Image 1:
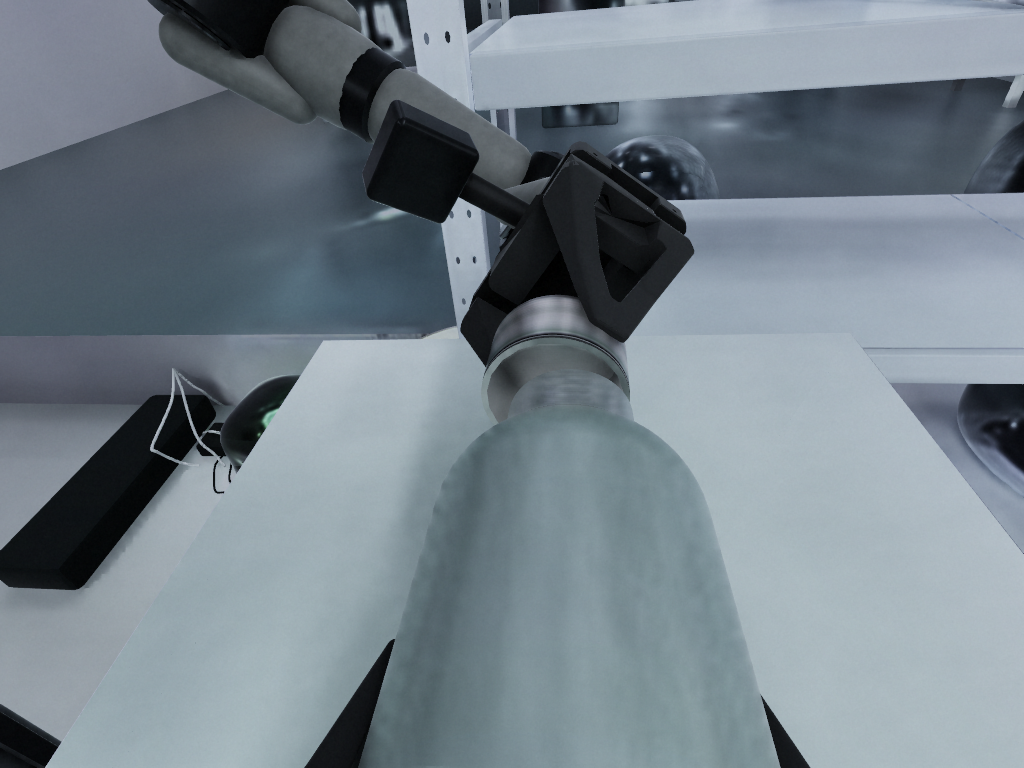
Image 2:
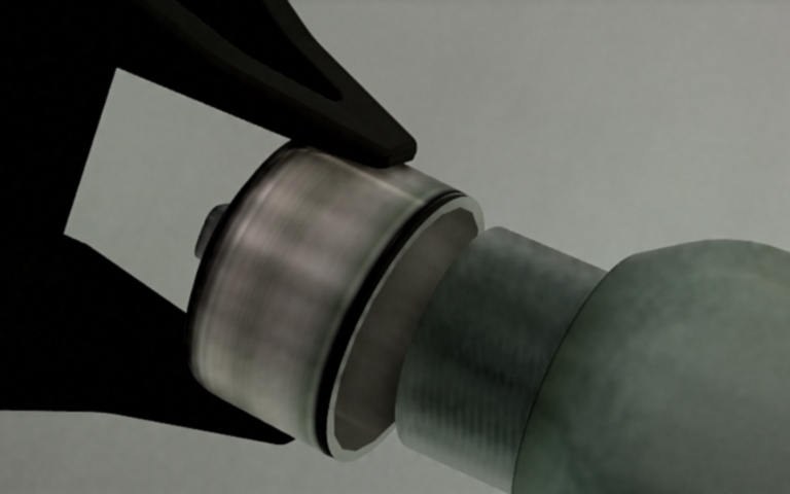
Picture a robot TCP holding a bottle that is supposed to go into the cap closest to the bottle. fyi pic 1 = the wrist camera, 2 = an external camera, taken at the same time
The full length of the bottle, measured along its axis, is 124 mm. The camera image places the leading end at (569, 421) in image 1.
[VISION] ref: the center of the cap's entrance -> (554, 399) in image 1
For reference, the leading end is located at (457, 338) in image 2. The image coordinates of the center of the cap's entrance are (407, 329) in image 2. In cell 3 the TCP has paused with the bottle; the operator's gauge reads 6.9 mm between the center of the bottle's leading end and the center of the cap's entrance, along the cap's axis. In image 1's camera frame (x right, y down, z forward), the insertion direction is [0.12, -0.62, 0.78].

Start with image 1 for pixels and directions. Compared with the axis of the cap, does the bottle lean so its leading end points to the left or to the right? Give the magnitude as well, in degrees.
Left, 1 deg
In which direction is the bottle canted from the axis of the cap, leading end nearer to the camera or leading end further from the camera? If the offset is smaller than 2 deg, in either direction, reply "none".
Further
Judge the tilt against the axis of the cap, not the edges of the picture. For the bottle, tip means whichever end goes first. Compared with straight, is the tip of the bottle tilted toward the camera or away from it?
The tip is tilted 4° away from the camera.
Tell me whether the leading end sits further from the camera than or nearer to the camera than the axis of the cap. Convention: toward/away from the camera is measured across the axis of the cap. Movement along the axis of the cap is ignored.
Further
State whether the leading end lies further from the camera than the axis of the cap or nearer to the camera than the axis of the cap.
Further
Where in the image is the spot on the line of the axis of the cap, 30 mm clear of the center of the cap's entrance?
(548, 463)
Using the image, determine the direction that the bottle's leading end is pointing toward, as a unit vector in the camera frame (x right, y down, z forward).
[0.10, -0.56, 0.82]
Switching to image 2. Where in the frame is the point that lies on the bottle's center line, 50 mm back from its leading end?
(712, 450)
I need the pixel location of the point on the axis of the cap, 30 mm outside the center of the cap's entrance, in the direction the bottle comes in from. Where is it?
(555, 406)
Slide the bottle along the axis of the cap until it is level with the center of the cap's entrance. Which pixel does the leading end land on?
(423, 320)
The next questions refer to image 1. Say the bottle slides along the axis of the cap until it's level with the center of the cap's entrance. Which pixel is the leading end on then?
(570, 407)
